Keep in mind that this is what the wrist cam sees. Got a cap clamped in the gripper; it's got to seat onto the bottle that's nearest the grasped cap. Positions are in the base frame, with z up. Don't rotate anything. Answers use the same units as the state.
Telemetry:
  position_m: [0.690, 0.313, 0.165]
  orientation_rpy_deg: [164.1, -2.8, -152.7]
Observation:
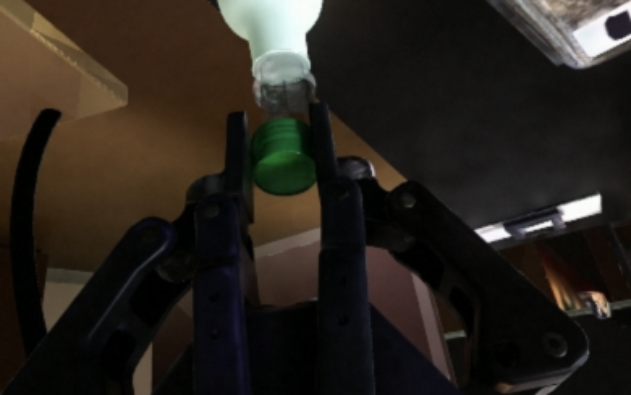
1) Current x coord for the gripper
0.690

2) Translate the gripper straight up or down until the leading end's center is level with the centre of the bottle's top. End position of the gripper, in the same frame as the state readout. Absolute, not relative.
[0.690, 0.313, 0.158]

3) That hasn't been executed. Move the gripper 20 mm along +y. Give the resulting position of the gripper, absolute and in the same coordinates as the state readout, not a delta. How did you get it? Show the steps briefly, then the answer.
Now at [0.690, 0.313, 0.165]
Move by [0.000, 0.020, 0.000]
x: 0.690 + 0.000 = 0.690
y: 0.313 + 0.020 = 0.333
z: 0.165 + 0.000 = 0.165
So: [0.690, 0.333, 0.165]
